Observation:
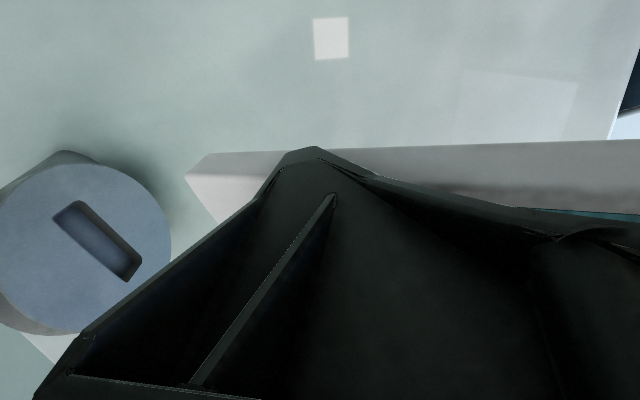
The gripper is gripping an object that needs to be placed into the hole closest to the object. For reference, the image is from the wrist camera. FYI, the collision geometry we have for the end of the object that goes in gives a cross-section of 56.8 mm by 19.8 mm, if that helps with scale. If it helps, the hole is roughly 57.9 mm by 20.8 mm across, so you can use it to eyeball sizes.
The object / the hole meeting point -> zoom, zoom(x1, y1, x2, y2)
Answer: zoom(0, 10, 390, 400)
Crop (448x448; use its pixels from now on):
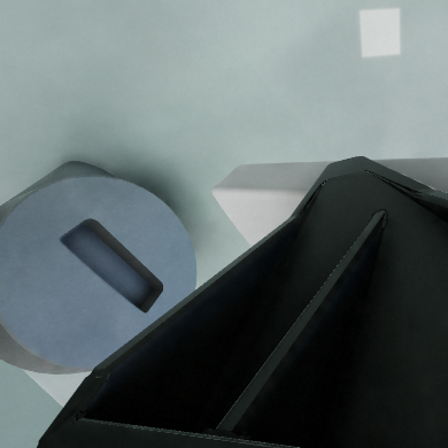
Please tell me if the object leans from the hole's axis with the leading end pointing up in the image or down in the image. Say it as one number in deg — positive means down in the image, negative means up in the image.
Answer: -14.9
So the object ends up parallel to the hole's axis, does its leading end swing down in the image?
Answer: Yes
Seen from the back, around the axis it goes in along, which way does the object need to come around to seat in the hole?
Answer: Clockwise
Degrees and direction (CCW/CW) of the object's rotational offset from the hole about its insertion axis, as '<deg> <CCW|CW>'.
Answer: 5.2 CCW
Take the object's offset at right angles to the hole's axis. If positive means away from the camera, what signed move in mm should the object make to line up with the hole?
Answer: +4.1 mm
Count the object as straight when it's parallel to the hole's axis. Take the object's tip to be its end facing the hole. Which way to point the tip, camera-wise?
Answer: Toward the camera.
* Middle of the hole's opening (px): (118, 266)
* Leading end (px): (258, 225)
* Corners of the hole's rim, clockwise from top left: (56, 240), (90, 214), (167, 287), (144, 315)
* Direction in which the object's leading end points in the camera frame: [-0.85, -0.06, 0.53]
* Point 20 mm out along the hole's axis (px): (144, 259)
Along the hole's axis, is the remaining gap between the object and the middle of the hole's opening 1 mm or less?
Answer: No
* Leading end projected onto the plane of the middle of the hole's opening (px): (110, 267)
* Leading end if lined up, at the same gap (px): (264, 226)
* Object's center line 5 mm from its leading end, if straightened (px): (267, 222)
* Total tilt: 20.7 deg
